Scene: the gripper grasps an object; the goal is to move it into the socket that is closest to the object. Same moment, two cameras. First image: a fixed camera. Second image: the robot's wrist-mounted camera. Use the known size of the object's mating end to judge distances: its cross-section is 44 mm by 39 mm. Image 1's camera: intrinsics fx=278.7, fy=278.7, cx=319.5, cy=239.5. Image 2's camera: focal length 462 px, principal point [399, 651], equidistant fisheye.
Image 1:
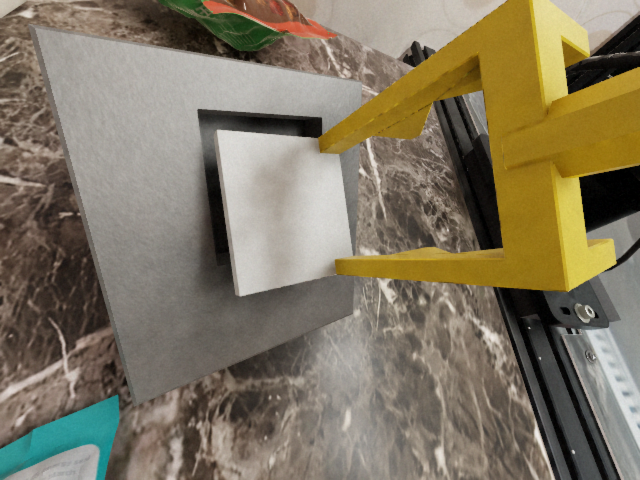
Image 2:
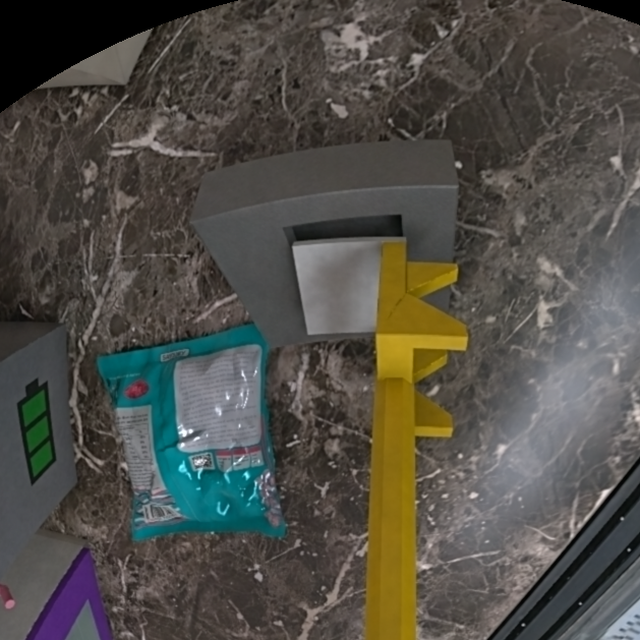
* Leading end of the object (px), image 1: [288, 210]
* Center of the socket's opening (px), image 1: [271, 188]
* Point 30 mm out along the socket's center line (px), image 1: [324, 202]
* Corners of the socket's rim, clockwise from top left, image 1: [196, 108], [322, 117], [322, 242], [217, 266]
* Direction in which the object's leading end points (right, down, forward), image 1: [-0.52, 0.06, 0.85]
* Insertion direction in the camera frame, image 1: [-0.57, -0.26, 0.78]
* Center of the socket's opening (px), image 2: [349, 258]
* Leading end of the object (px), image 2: [352, 285]
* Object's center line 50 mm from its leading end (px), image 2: [341, 365]
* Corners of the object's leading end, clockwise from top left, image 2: [293, 241], [406, 236], [403, 326], [309, 329]
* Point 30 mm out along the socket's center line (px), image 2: [348, 316]
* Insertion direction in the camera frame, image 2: [-0.03, -0.99, -0.11]
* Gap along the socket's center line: 10 mm
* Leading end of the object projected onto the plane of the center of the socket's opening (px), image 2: [353, 266]
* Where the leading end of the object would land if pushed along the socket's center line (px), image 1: [274, 205]
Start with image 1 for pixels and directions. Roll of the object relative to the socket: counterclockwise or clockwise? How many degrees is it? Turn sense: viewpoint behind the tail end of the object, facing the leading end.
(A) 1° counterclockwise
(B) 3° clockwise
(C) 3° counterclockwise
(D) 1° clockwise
B
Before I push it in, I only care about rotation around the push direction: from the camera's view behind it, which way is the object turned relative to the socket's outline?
Clockwise
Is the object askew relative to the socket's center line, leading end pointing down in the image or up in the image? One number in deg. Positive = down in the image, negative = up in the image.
17
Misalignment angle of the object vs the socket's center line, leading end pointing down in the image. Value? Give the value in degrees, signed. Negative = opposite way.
17
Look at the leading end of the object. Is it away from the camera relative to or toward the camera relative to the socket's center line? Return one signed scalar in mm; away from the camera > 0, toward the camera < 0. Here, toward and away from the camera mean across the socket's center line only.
3
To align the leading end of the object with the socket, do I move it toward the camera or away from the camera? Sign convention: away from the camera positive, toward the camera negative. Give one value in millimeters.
-3
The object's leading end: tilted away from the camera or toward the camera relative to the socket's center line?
Away
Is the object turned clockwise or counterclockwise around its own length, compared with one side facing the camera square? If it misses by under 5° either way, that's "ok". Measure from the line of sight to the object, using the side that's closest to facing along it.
Clockwise
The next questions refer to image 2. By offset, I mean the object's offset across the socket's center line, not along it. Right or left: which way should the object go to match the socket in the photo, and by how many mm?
Left, 1 mm
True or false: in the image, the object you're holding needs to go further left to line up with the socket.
True
